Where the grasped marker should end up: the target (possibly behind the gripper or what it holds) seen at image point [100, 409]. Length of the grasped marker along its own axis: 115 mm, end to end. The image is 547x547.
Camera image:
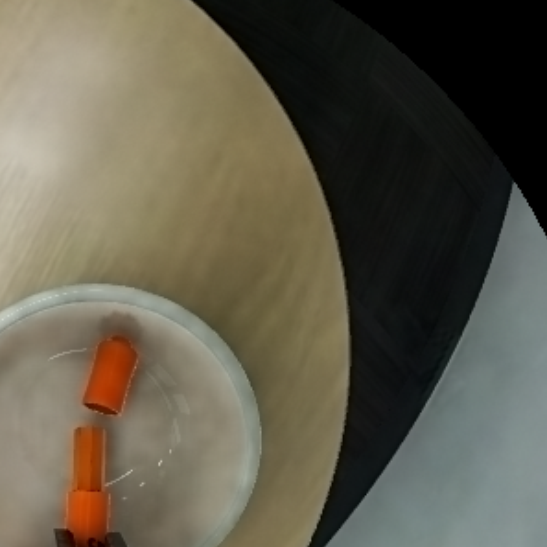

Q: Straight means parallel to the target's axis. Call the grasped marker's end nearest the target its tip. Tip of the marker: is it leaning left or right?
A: Left.
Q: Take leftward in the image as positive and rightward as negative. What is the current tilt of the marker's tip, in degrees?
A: 15.5°
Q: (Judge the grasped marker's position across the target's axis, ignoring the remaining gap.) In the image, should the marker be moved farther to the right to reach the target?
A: Yes
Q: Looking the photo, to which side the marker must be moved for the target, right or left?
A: Right
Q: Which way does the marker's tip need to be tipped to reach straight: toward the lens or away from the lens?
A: Toward the lens, by 6.6°.
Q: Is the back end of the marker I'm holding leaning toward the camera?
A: Yes.
